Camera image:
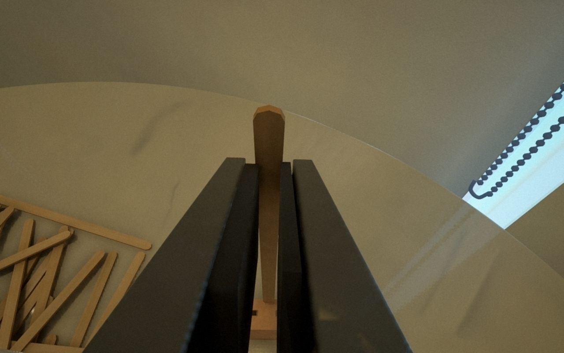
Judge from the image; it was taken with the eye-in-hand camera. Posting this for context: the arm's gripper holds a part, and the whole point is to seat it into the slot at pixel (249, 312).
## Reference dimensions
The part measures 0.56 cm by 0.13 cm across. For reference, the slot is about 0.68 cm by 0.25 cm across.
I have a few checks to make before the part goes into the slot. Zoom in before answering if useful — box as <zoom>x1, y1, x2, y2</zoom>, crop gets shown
<zoom>220, 240, 320, 340</zoom>
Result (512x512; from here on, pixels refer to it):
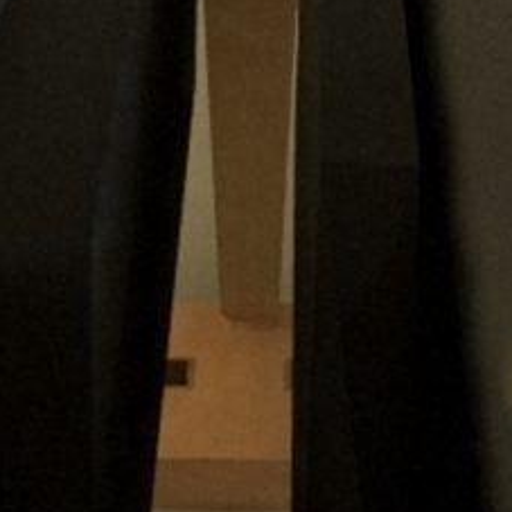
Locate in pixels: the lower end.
(249, 316)
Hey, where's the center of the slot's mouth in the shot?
(153, 372)
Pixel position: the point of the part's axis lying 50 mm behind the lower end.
(250, 157)
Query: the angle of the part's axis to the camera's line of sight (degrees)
13°
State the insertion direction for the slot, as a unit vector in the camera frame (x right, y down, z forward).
[-0.02, 0.56, 0.83]
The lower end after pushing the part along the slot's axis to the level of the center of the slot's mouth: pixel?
(250, 322)
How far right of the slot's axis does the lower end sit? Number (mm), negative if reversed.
9.4
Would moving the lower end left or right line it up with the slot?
left
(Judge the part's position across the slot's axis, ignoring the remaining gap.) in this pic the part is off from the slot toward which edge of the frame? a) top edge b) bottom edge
a
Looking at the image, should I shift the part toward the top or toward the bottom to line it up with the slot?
Shift it toward the bottom of the image.
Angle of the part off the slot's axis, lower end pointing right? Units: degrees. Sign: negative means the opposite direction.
-1
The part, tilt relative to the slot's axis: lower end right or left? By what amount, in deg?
left, 1°
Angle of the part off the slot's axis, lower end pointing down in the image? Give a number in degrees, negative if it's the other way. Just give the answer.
-1
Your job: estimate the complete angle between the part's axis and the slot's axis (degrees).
1°
